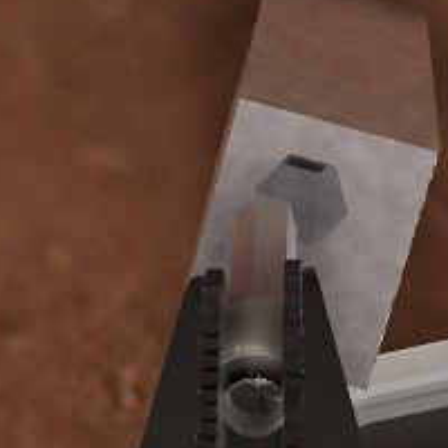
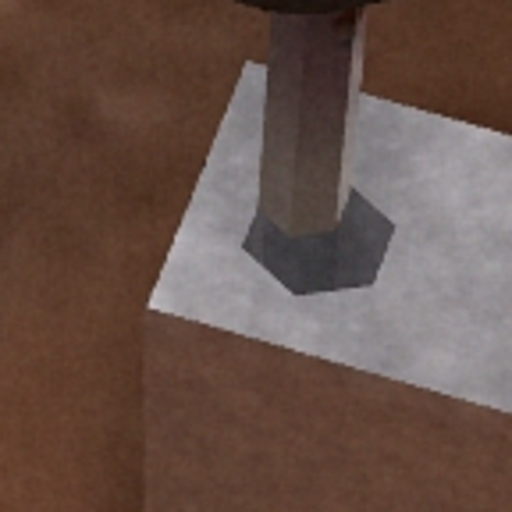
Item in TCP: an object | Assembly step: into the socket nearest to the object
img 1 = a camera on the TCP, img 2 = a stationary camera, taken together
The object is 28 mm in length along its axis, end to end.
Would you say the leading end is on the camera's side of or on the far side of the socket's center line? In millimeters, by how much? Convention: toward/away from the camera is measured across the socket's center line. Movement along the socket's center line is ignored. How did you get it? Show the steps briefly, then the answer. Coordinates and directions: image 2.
Image 2: leading end at (303, 200), socket at (318, 236)
Image 1: leading end at (266, 222), socket at (301, 201)
Let g be the gap along the axis, d the offset away from image 2's camera, and s the offset to the right in image 2
s ≈ -0.9 mm
In image 2 it looks 1.7 mm out along the axis: 0.54 g + 0.84 d = 1.7
In image 1 it looks -2.4 mm across the axis (right is positive): 0.99 d + 0.11 s = -2.4
Solving: g = 6.8 mm, d = -2.3 mm
=> 2.3 mm to the camera's side

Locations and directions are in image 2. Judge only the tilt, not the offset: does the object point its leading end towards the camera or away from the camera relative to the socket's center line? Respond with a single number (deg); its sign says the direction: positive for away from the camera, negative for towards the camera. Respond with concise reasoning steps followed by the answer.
Leading end at (303, 200)
10 mm back along its center line: (313, 77)
If it were straight, that would be at (309, 82)
The difference has a component of 6.2 px away from the camera
At about 17.6 px/mm, that's 6.2 / 17.6 = 0.4 mm
Its rear end leans asin(0.4 / 10) = 2° that way, so its leading end points towards the camera
=> -2
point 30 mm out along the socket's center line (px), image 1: (282, 376)
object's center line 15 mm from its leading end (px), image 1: (261, 310)
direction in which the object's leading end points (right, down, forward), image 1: [0.04, -0.24, 0.97]
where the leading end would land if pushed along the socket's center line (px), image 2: (299, 274)
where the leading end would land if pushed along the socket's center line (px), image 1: (271, 190)
